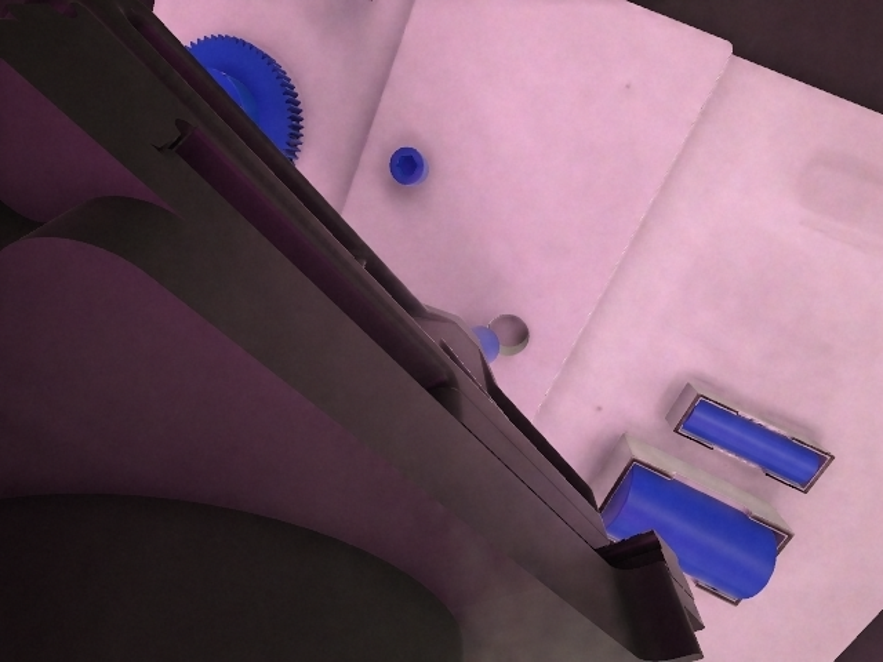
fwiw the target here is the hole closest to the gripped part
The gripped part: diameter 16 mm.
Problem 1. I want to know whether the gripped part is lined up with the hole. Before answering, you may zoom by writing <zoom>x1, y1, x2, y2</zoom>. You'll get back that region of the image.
<zoom>420, 290, 570, 440</zoom>
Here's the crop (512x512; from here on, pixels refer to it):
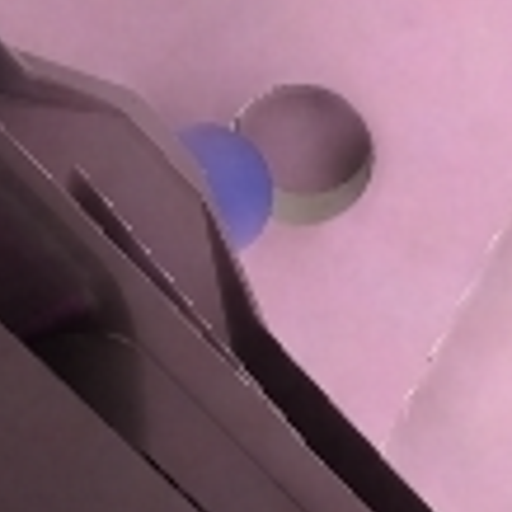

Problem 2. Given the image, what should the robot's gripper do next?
Swing the gripped part's back end 10 degrees right and 8 degrees down in the image, pivoting on its leading end. Shift the gripped part 10.2 mm right and 3.5 mm up in the image. Then push it straight in.

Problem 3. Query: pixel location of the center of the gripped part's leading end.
[207, 191]

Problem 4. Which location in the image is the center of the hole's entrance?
[299, 155]

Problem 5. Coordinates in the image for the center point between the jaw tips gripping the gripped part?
[73, 176]

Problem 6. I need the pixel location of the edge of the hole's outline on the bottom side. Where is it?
[296, 225]

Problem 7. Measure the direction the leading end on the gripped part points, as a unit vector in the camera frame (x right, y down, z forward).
[0.36, -0.07, 0.93]

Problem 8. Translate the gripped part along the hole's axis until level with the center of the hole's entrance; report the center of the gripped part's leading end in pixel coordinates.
[211, 180]

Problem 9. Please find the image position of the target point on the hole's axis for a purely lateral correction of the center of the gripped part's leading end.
[296, 165]

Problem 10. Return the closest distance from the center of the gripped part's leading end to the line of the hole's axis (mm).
10.8 mm
